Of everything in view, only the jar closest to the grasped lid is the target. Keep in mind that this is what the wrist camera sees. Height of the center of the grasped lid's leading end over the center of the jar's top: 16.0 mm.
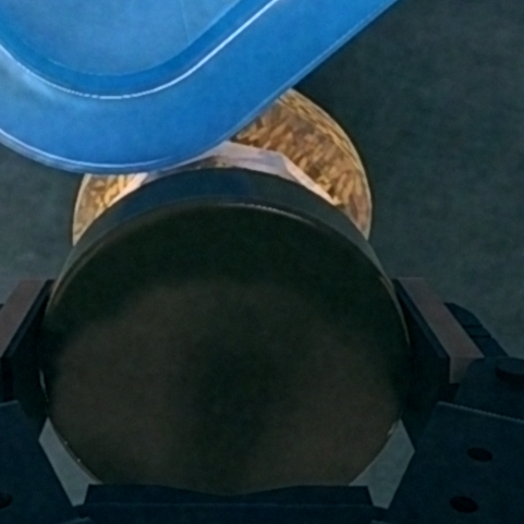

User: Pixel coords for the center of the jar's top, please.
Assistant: [222, 286]

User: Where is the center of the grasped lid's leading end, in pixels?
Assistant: [221, 323]

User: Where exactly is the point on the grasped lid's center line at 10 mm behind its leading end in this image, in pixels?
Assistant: [222, 352]

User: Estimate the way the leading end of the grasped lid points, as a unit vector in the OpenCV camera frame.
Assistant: [0.03, -0.28, 0.96]

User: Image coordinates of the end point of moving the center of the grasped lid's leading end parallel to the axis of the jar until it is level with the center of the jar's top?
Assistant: [220, 288]

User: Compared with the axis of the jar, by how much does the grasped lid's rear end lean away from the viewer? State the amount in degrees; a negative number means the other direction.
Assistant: +3

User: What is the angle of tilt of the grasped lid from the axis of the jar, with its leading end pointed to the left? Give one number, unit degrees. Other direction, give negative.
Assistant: 0

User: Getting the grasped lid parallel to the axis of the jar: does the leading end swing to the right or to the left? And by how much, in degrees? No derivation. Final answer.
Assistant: 0 degrees

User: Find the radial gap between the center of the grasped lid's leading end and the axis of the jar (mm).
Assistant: 0.5
